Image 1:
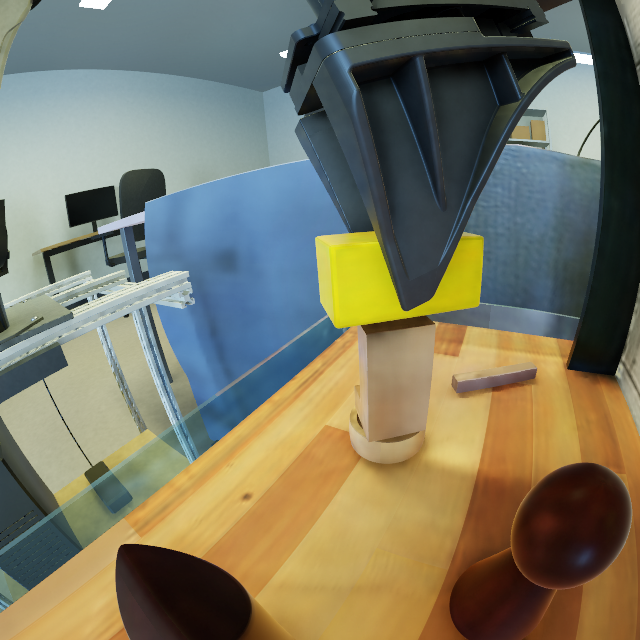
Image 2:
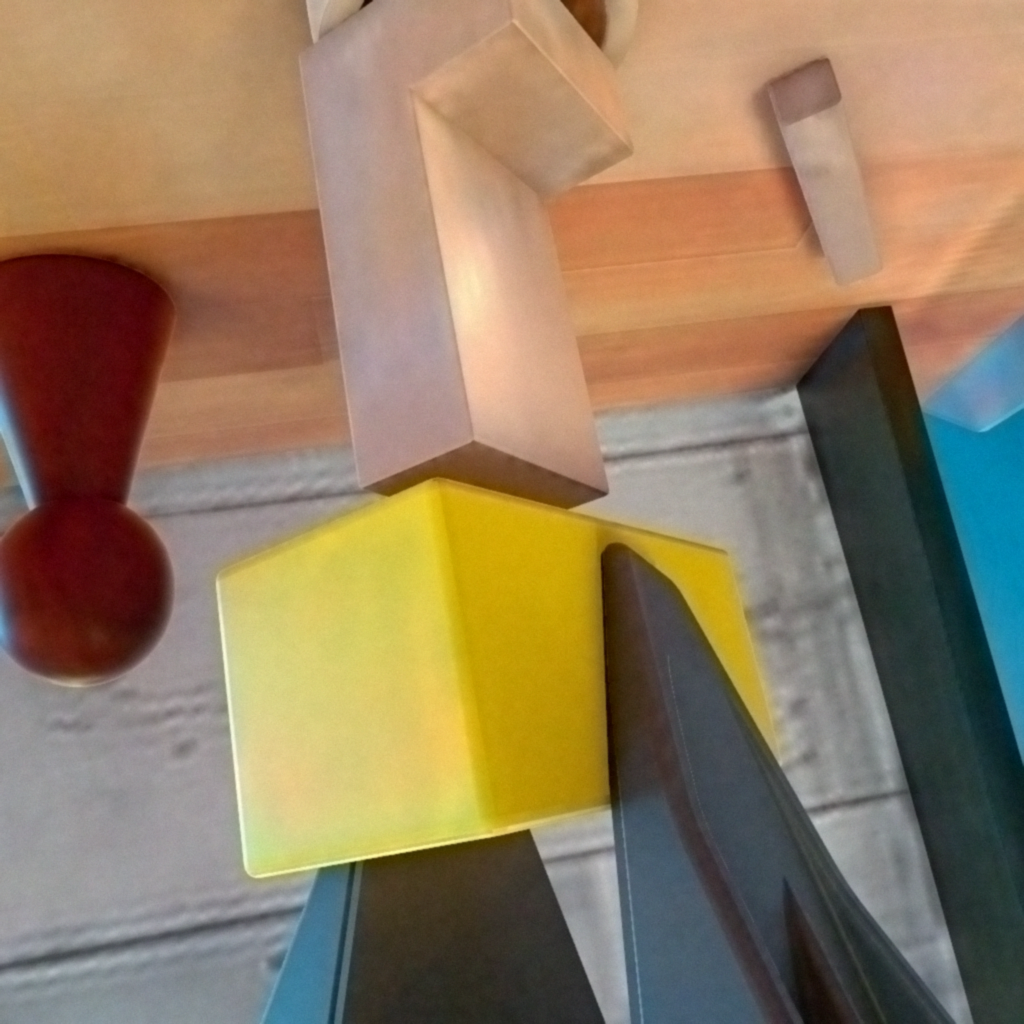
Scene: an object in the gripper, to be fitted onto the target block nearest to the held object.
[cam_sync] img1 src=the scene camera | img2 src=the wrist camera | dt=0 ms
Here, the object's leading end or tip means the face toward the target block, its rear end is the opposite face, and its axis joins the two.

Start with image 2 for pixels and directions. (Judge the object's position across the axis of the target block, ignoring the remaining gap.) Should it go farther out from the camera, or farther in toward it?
Farther in toward the camera, 1.5 mm.

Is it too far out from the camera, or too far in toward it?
Too far out from the camera, 1.5 mm.

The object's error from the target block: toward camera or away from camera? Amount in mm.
Away from camera, 1.5 mm.
